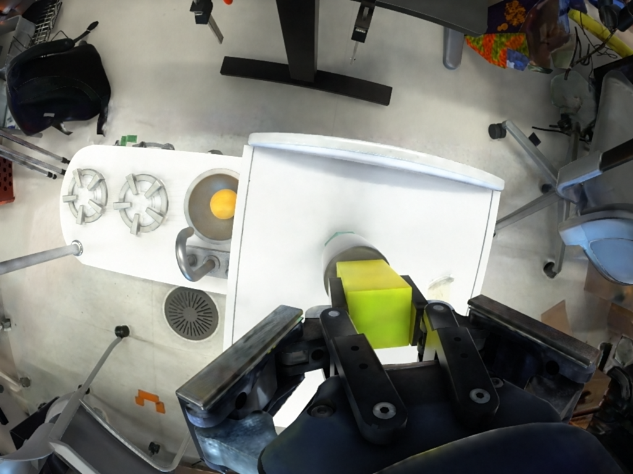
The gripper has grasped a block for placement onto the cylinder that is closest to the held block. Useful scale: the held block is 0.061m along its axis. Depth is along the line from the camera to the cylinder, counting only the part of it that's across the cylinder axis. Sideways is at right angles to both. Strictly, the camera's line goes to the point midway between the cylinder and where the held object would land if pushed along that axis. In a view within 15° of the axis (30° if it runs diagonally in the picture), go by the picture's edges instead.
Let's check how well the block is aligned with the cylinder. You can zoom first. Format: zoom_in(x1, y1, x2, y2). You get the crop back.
zoom_in(280, 220, 420, 360)
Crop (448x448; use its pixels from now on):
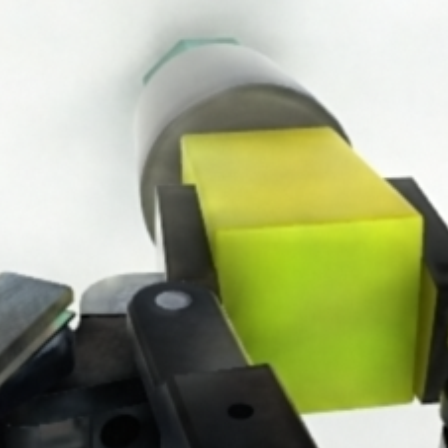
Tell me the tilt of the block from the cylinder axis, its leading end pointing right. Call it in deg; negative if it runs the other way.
0
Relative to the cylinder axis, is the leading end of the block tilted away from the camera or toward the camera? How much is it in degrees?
0°
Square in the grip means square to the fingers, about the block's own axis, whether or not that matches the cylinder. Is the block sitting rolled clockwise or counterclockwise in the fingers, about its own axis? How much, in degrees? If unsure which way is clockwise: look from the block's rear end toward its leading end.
1° counterclockwise
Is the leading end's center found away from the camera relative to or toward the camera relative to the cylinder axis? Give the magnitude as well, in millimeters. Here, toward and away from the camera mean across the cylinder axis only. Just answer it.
2.0 mm away
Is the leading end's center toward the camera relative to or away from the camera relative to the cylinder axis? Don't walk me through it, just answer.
Away
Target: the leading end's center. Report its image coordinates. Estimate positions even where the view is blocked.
[258, 204]
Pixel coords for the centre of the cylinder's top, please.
[253, 195]
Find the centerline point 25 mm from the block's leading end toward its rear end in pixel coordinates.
[279, 244]
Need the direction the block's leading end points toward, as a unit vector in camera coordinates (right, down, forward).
[-0.02, -0.14, 0.99]
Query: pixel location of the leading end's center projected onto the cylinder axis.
[253, 195]
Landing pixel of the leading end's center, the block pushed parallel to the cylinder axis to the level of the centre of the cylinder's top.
[258, 203]
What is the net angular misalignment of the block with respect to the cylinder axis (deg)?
0
